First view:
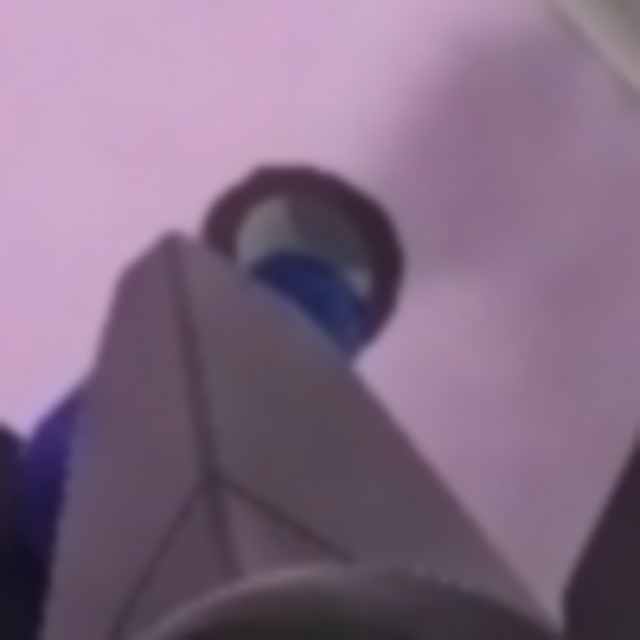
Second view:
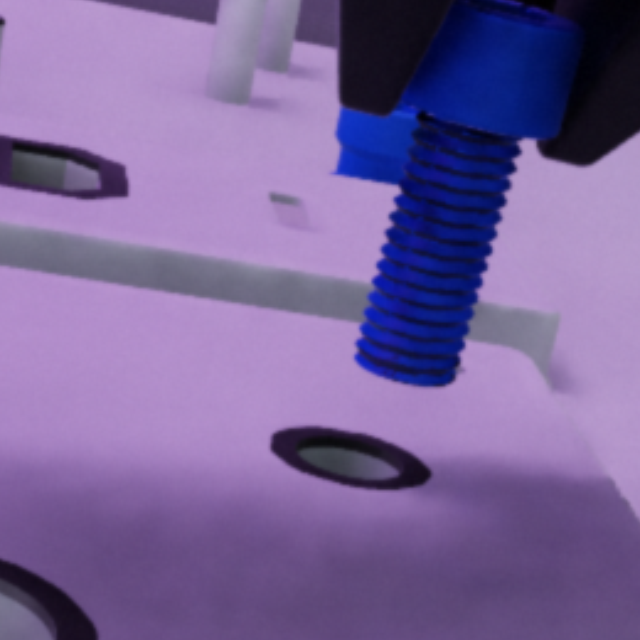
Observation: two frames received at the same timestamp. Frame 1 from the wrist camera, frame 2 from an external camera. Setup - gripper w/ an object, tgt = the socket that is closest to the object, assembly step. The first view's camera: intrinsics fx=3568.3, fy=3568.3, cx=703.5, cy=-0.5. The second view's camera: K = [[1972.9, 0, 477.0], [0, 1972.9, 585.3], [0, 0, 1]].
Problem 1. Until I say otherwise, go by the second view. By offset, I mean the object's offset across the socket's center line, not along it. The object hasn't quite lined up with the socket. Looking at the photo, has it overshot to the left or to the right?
It has overshot to the right.

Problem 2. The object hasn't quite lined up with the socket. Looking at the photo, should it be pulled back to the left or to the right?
It should be pulled back to the left.

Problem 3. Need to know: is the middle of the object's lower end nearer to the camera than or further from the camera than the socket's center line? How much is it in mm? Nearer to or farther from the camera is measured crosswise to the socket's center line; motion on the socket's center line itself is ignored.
1.1 mm nearer

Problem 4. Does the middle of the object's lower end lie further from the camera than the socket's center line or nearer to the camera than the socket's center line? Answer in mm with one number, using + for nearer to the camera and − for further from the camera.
1.1

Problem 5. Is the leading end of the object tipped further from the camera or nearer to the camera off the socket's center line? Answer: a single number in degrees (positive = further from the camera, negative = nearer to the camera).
-0.6

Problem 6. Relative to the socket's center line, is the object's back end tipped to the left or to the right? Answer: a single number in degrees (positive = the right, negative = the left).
1.6

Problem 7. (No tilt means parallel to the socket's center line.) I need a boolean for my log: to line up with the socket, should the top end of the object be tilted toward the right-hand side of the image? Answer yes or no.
no
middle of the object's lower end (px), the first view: (299, 316)
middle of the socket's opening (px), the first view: (300, 264)
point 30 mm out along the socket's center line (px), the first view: (111, 473)
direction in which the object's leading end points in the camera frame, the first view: [0.21, -0.27, 0.94]
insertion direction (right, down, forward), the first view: [0.22, -0.30, 0.93]
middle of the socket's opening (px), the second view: (349, 457)
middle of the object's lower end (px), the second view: (403, 368)
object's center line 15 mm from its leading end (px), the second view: (450, 180)
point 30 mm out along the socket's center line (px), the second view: (428, 83)
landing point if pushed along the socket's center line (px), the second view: (381, 469)
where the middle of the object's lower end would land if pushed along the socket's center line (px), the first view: (346, 262)
